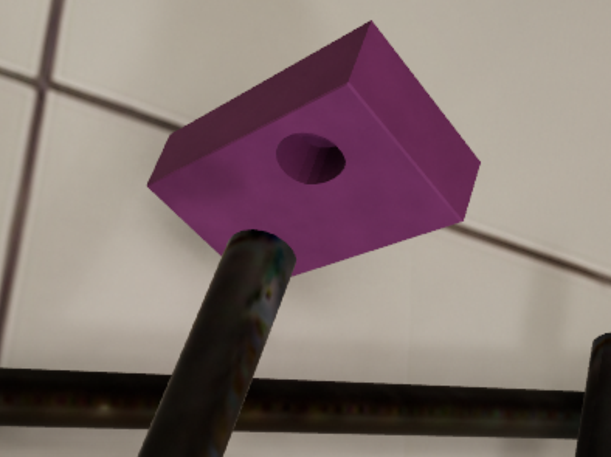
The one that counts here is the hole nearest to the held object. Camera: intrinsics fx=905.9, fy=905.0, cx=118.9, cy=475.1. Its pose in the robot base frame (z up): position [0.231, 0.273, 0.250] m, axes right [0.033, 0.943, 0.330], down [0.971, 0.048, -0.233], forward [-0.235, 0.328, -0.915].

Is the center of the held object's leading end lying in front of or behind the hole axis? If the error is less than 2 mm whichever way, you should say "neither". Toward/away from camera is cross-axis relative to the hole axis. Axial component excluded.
neither
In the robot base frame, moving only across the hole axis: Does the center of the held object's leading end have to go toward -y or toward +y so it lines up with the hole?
+y
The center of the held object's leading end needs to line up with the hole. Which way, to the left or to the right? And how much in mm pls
3 mm right
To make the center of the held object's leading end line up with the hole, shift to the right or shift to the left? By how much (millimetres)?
3 mm right
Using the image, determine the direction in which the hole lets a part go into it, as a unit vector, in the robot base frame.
[-0.91, 0.41, 0.00]
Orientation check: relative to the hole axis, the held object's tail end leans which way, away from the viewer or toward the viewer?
Toward
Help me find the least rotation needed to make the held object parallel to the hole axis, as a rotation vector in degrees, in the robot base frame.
[2, 4, 2]
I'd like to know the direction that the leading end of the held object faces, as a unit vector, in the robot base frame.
[-0.89, 0.44, -0.08]
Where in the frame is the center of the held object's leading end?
(261, 255)
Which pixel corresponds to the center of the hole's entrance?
(310, 159)
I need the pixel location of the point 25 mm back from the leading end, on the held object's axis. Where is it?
(231, 329)
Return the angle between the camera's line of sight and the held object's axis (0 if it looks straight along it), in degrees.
48.5
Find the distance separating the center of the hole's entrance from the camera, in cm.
26.4 cm
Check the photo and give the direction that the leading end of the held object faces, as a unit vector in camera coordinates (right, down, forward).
[0.36, -0.83, 0.43]
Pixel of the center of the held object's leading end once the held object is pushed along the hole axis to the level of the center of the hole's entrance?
(300, 155)
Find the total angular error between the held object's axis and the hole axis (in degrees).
5.2
